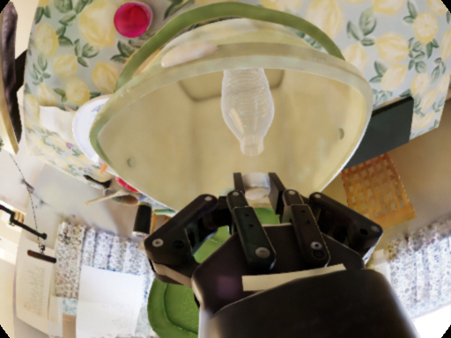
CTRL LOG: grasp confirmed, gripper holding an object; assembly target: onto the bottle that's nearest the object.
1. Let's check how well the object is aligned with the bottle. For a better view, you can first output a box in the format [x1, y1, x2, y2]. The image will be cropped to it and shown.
[210, 120, 310, 220]
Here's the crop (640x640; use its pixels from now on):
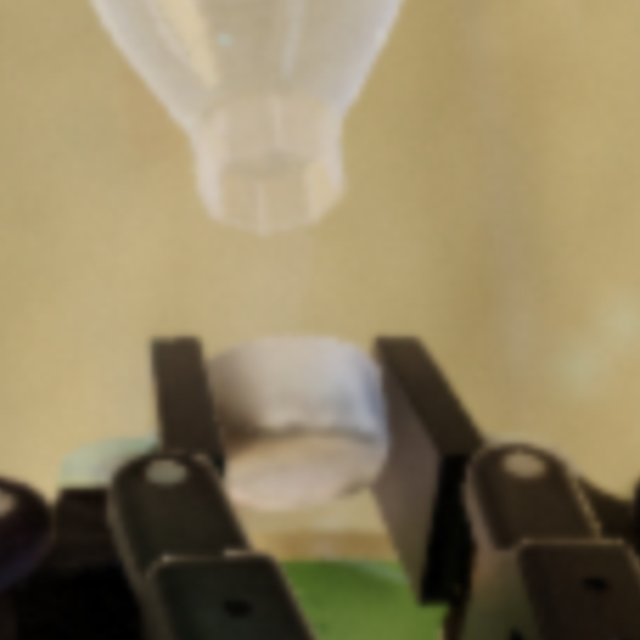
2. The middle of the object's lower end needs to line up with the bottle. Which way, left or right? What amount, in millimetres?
0 mm
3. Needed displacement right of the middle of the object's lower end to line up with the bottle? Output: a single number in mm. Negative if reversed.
0
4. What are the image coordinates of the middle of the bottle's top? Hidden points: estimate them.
(271, 190)
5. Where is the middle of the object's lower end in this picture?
(284, 382)
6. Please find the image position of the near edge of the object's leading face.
(280, 330)
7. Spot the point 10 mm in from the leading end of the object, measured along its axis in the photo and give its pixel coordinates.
(289, 445)
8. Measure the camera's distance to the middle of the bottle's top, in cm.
18.6 cm
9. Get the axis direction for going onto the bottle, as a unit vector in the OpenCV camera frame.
[0.01, -0.85, 0.52]
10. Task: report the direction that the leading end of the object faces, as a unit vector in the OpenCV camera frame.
[0.00, -0.84, 0.54]
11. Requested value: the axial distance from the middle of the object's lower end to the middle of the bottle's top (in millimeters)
32 mm
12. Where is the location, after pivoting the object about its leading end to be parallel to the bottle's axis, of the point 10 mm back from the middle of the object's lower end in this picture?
(288, 446)
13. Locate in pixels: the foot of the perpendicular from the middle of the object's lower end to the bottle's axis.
(285, 370)
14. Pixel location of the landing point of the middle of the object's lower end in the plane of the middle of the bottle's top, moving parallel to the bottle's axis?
(270, 205)
